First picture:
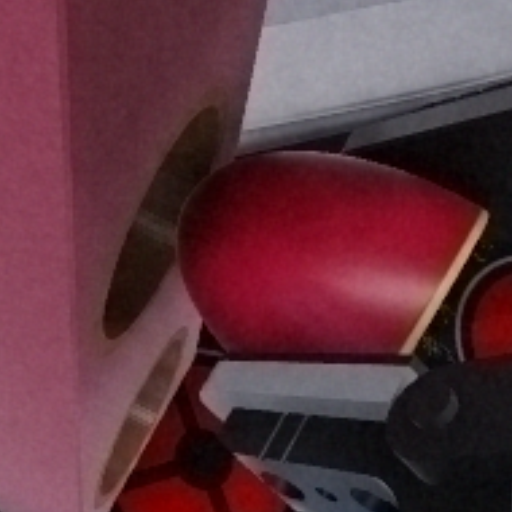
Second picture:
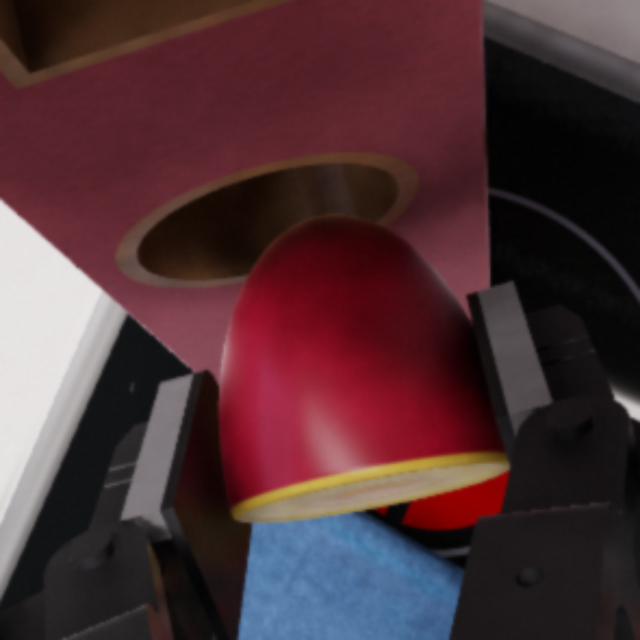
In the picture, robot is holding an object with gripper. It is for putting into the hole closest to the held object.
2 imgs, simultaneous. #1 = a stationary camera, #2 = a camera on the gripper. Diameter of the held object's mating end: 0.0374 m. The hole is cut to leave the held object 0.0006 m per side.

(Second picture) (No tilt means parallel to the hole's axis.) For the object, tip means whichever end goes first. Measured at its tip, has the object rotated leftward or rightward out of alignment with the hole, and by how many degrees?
Rightward, 5°
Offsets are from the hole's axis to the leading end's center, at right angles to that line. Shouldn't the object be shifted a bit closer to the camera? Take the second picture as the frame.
Yes
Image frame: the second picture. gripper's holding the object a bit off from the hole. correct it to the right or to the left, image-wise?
to the left
